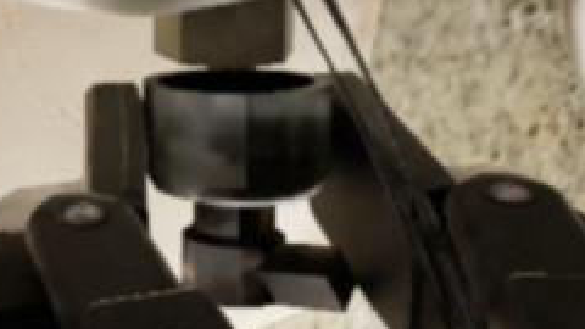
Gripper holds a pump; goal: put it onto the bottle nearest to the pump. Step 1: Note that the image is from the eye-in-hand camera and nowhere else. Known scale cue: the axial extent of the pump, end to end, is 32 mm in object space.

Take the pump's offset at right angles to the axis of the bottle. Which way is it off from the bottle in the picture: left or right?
Right
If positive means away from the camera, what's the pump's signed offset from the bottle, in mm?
-5.5 mm
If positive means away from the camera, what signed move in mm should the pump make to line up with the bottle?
+5.5 mm
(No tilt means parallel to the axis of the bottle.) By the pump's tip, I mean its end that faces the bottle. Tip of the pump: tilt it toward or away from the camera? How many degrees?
Toward, 5.1°
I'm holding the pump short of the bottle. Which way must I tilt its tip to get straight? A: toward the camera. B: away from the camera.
A
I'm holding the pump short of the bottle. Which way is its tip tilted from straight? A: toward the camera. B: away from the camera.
B
